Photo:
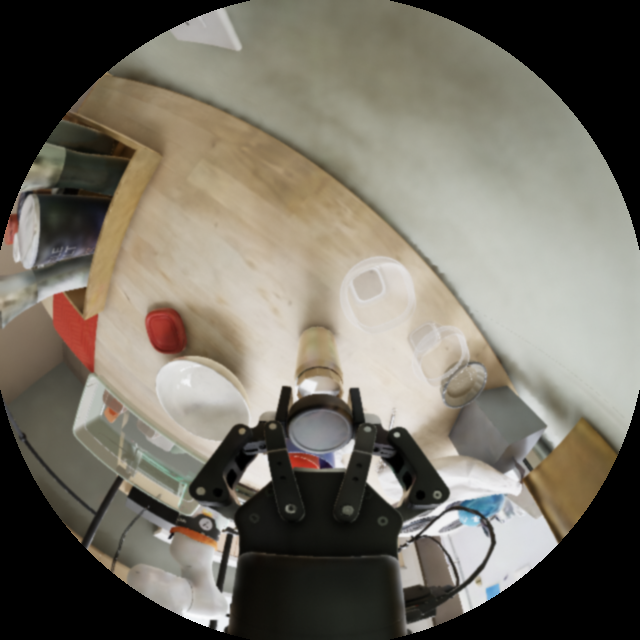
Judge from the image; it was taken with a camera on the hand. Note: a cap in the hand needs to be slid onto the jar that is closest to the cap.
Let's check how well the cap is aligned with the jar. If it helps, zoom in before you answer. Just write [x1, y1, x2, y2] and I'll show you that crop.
[260, 350, 370, 460]
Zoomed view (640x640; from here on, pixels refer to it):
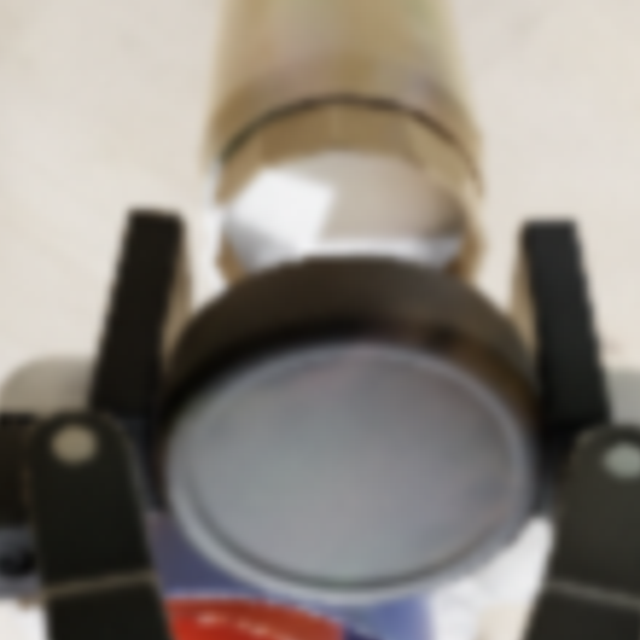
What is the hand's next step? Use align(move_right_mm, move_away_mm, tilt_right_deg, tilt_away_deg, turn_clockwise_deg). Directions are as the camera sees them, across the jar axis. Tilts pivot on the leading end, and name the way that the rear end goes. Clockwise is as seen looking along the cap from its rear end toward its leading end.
align(-0.2, 2.9, -1, 8, 0)
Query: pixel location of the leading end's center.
(349, 403)
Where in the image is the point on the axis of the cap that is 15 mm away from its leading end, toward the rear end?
(353, 478)
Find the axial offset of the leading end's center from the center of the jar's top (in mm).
33.6 mm
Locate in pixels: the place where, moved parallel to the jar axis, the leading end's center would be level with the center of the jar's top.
(345, 244)
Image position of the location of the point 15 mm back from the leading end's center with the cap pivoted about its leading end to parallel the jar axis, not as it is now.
(351, 490)
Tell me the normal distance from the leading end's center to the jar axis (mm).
2.9 mm
